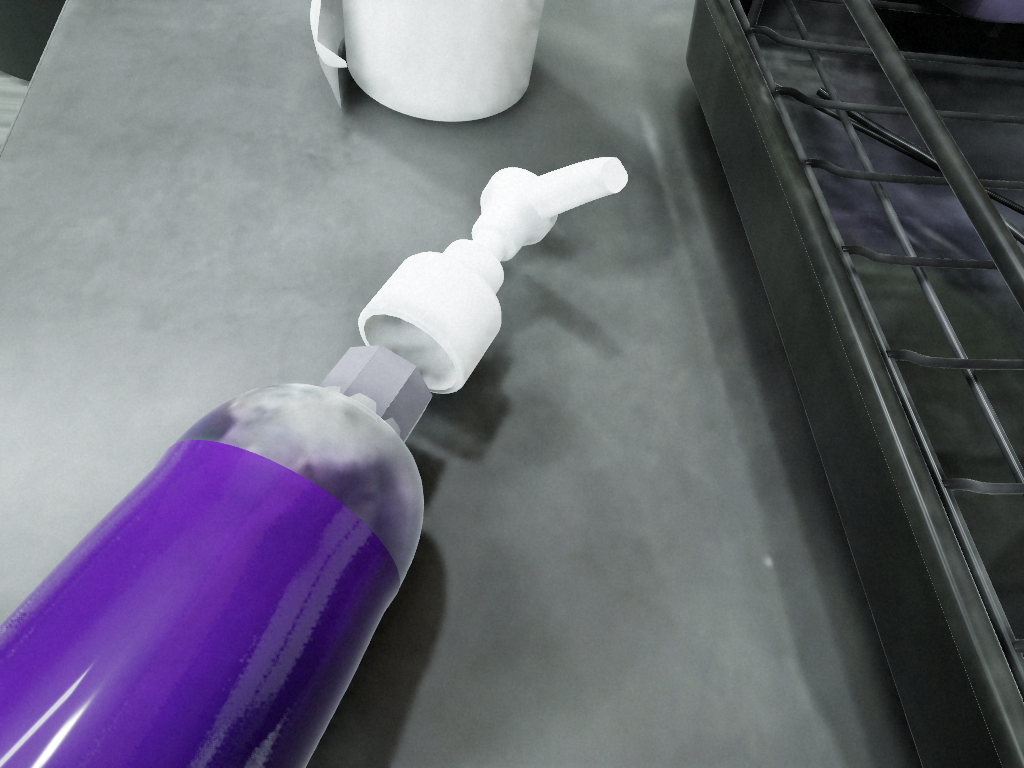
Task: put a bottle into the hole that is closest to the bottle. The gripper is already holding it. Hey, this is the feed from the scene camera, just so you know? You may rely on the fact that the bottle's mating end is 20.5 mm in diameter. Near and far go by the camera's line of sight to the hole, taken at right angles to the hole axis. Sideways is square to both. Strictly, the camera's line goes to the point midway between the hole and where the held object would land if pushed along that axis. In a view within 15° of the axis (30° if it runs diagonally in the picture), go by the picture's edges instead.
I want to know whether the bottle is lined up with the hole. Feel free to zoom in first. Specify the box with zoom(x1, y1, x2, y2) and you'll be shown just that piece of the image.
zoom(130, 260, 550, 680)
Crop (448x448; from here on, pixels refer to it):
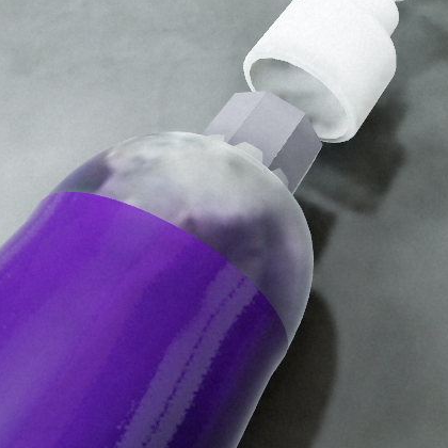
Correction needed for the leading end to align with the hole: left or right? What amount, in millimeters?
0.3 mm right
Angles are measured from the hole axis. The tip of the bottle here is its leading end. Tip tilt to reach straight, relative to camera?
11° toward the camera.
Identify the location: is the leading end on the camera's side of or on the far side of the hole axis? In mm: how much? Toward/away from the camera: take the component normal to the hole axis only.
5.8 mm to the far side
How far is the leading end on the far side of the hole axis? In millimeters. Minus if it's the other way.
5.8
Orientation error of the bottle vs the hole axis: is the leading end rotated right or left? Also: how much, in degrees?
1° left
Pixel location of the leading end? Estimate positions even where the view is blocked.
[274, 130]
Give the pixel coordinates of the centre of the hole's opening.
[298, 99]
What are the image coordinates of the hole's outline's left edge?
[250, 65]
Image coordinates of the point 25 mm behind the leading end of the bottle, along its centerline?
[209, 221]
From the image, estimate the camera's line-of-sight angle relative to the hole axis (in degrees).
63
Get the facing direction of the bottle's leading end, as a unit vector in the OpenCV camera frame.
[0.35, -0.67, 0.66]
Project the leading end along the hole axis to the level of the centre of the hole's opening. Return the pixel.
[289, 109]
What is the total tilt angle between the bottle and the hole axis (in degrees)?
11
